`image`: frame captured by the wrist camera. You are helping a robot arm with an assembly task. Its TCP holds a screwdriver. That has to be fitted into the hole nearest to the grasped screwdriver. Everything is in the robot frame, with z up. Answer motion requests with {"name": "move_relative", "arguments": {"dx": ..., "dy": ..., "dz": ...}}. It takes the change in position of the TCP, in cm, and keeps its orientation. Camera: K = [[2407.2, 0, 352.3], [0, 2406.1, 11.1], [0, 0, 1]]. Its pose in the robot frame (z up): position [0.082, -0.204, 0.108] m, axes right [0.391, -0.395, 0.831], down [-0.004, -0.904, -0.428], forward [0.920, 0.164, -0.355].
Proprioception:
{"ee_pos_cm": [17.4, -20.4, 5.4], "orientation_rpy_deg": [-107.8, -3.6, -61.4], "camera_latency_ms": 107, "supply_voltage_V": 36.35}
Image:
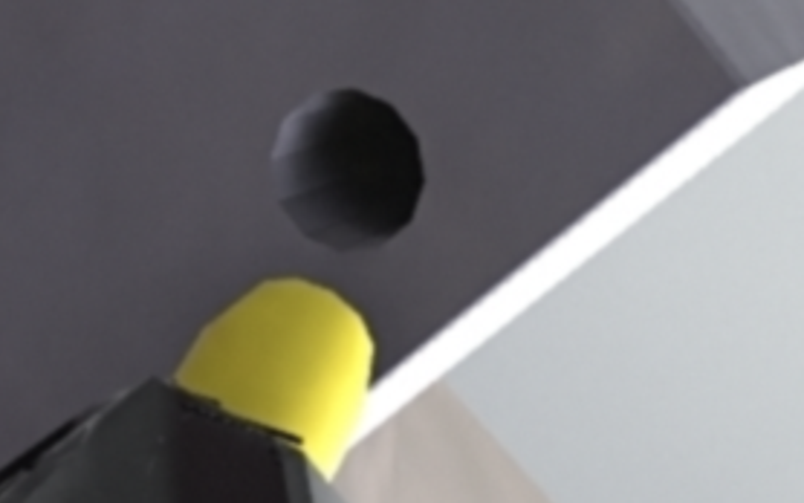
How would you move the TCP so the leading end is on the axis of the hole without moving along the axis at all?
{"name": "move_relative", "arguments": {"dx": -0.1, "dy": 0.7, "dz": -0.3}}
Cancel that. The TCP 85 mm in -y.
{"name": "move_relative", "arguments": {"dx": 0.0, "dy": -8.5, "dz": 0.0}}
